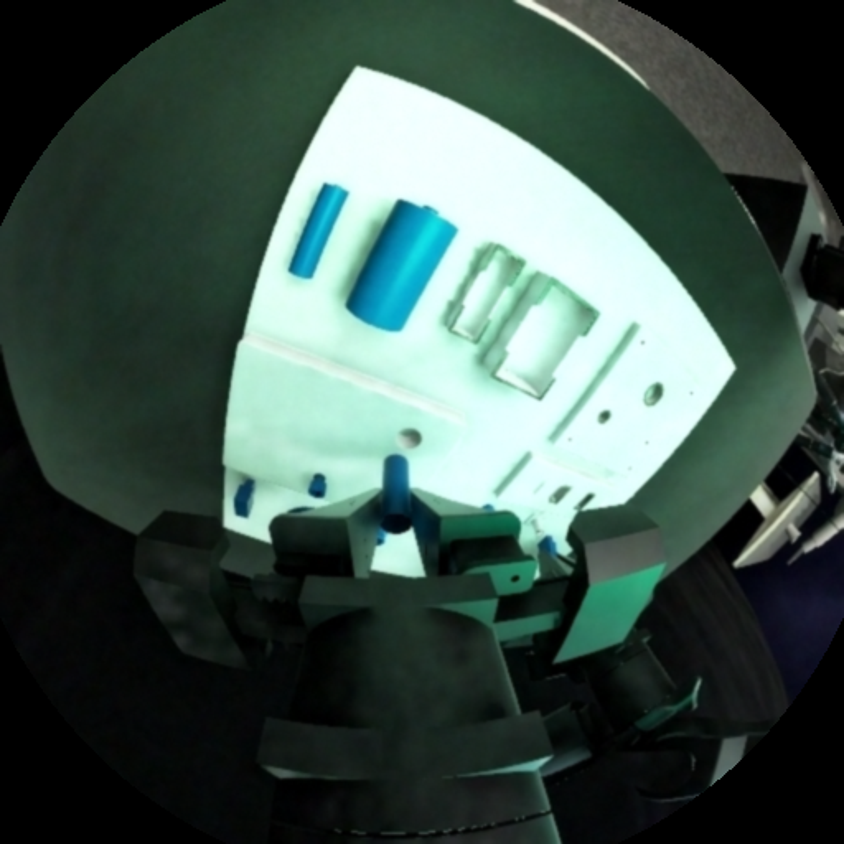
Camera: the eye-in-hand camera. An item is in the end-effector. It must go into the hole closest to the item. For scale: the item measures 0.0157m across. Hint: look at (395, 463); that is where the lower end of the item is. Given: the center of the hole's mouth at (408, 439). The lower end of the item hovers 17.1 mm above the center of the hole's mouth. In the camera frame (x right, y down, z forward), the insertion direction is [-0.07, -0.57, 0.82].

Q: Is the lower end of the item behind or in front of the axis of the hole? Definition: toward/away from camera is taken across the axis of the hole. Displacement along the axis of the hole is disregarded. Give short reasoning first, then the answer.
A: Leading end at (395, 463), hole at (408, 439)
Gap along the axis ≈ 17.1 mm
Pushed straight in, it lands at (395, 446)
Its miss has a component of 6.8 px away from the viewer
Scale that way ≈ 1.21 px/mm
Offset = 6.8 / 1.21 = 5.6 mm
Answer: behind
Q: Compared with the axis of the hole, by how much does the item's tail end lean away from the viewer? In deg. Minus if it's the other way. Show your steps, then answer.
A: If it were straight, the item would be seen about 42° from end-on
It's seen about 38° from end-on
Its tail end leans 42 - 38 = 4° toward the viewer, so its leading end points away from the viewer
Answer: -4
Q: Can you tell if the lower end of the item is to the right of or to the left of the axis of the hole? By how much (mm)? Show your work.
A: Leading end at (395, 463), hole at (408, 439)
Gap along the axis ≈ 17.1 mm
Pushed straight in, it lands at (395, 446)
Its miss has a component of 13.0 px to the left
Scale that way ≈ 1.55 px/mm
Offset = 13.0 / 1.55 = 8.4 mm
Answer: left, 8.4 mm
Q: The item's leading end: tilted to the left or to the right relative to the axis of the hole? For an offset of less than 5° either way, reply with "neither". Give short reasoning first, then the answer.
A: Leading end at (395, 463)
30 mm back along its center line: (395, 498)
If it were straight, that would be at (396, 501)
The difference has a component of 0.4 px to the left
At about 1.85 px/mm, that's 0.4 / 1.85 = 0.2 mm
Its tail end leans asin(0.2 / 30) = 0° that way
Answer: neither
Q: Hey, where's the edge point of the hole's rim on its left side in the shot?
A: (395, 439)
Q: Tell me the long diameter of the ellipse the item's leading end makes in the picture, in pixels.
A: 26 px
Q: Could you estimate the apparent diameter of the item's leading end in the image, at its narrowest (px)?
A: 20 px
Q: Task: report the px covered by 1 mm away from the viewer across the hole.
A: 1.2
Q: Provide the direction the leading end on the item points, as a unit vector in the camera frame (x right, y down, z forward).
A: [-0.06, -0.51, 0.85]
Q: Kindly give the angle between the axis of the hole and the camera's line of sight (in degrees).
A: 38°
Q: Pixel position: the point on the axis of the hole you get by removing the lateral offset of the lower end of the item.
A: (409, 456)
